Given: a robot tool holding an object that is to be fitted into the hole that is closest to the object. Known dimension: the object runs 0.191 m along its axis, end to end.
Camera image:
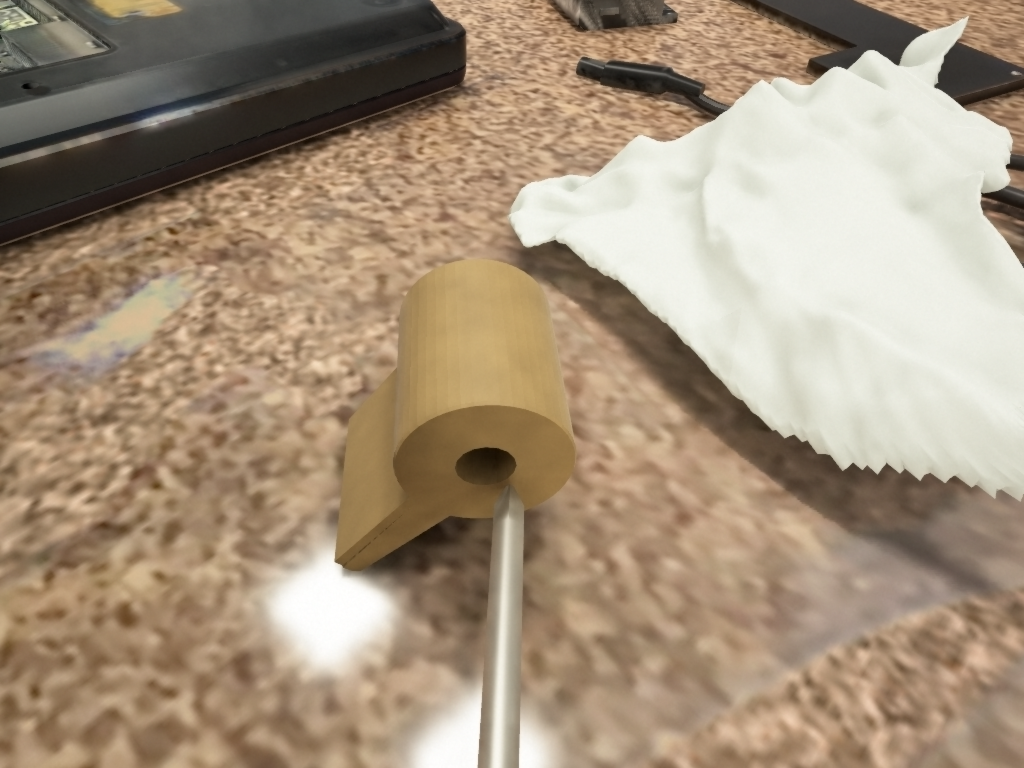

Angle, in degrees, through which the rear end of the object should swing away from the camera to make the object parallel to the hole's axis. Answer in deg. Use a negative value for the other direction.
+9

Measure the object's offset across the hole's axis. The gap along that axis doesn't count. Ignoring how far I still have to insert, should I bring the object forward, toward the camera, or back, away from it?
I should bring it forward.

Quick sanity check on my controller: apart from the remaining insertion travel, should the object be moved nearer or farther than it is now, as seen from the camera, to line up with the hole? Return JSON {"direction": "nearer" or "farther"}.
{"direction": "nearer"}

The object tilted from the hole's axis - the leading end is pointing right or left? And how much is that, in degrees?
right, 6°

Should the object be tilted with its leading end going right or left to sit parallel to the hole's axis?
left

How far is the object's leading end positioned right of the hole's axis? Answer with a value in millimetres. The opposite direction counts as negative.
+3.8
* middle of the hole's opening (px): (485, 466)
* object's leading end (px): (509, 486)
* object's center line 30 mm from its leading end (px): (504, 639)
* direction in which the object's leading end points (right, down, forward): [0.02, -0.60, 0.80]
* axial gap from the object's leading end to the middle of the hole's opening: 1.5 mm
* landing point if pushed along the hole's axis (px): (509, 479)
